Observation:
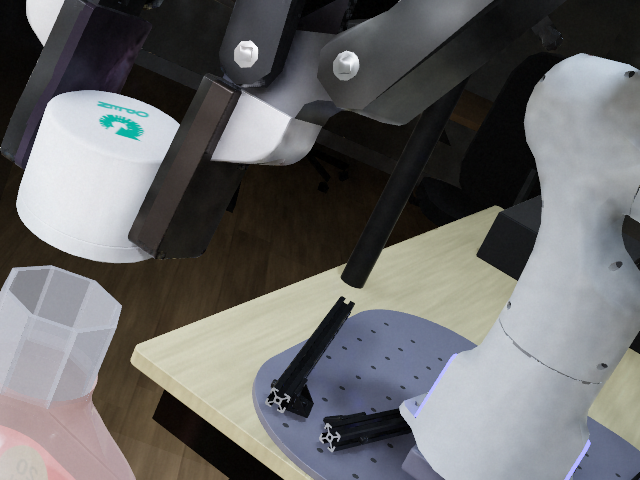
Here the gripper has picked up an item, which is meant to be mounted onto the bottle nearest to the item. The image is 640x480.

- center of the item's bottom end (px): [95, 218]
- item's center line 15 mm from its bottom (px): [112, 158]
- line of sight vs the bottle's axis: 62°
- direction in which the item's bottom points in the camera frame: [-0.34, 0.82, 0.46]
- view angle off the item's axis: 59°
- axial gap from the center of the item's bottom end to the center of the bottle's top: 20.4 mm
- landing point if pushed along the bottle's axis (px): [64, 298]
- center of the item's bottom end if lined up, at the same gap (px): [94, 218]
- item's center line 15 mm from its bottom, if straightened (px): [119, 157]

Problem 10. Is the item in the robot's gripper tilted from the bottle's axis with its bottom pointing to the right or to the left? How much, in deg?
5° right

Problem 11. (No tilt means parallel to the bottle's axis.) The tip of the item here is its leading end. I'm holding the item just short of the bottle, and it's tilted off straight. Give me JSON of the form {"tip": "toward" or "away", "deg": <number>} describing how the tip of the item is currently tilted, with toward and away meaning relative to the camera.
{"tip": "away", "deg": 7}
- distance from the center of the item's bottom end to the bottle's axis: 0.3 mm
